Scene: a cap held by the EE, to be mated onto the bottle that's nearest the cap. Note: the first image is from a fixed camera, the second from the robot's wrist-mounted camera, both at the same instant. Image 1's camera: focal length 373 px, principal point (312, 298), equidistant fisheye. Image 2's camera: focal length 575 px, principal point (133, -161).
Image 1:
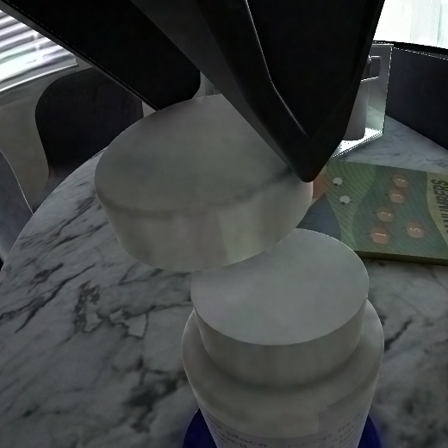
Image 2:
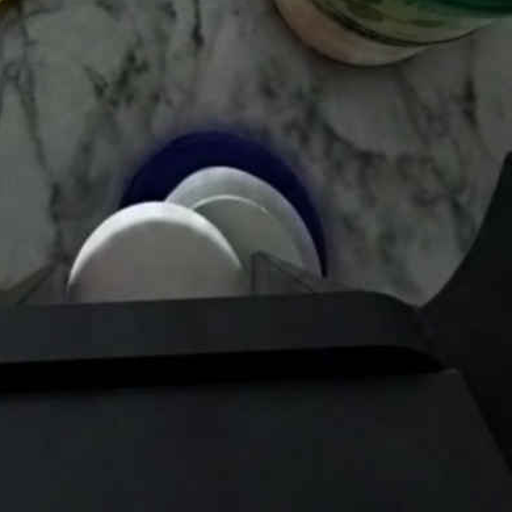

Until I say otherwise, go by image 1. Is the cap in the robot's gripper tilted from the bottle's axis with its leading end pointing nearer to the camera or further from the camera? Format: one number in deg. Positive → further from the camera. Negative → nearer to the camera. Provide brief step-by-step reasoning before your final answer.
Leading end at (211, 194)
10 mm back along its center line: (202, 158)
If it were straight, that would be at (206, 154)
The difference has a component of 3.2 px nearer to the camera
At about 1.66 px/mm, that's 3.2 / 1.66 = 1.9 mm
Its rear end leans asin(1.9 / 10) = 11° that way, so its leading end points further from the camera
Answer: +11
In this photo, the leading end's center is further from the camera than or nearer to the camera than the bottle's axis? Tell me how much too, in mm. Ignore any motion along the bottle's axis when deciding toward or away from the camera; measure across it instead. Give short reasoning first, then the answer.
Leading end at (211, 194), bottle at (279, 275)
Gap along the axis ≈ 14.6 mm
Pushed straight on, it lands at (218, 246)
Its miss has a component of 36.1 px further from the camera
Scale that way ≈ 2.55 px/mm
Offset = 36.1 / 2.55 = 14.2 mm
Answer: 14.2 mm further
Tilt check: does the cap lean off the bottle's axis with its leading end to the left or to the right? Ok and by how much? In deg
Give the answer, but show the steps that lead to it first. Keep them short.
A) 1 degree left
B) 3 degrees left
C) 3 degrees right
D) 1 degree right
Leading end at (211, 194)
10 mm back along its center line: (202, 158)
If it were straight, that would be at (206, 154)
The difference has a component of 2.7 px to the left
At about 4.65 px/mm, that's 2.7 / 4.65 = 0.6 mm
Its rear end leans asin(0.6 / 10) = 3° that way, so its leading end points to the right
Answer: C
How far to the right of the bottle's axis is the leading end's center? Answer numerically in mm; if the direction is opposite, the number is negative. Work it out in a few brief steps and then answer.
Leading end at (211, 194), bottle at (279, 275)
Gap along the axis ≈ 14.6 mm
Pushed straight on, it lands at (218, 246)
Its miss has a component of 56.8 px to the left
Scale that way ≈ 4.23 px/mm
Offset = 56.8 / 4.23 = 13.4 mm
Answer: -13.4
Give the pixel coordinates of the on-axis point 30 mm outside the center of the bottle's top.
(274, 146)
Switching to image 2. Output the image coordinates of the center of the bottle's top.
(233, 286)
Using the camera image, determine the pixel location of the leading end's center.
(157, 310)
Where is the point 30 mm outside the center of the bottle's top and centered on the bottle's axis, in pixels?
(239, 313)
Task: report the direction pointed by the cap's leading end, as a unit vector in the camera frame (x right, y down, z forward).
[-0.02, 0.33, 0.94]
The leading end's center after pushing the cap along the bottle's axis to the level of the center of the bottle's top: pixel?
(161, 297)
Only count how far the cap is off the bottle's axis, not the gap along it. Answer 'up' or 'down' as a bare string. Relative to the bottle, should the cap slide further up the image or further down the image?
up
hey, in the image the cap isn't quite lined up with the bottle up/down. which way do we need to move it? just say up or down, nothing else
up
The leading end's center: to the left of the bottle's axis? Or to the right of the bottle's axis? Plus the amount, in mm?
19.4 mm left
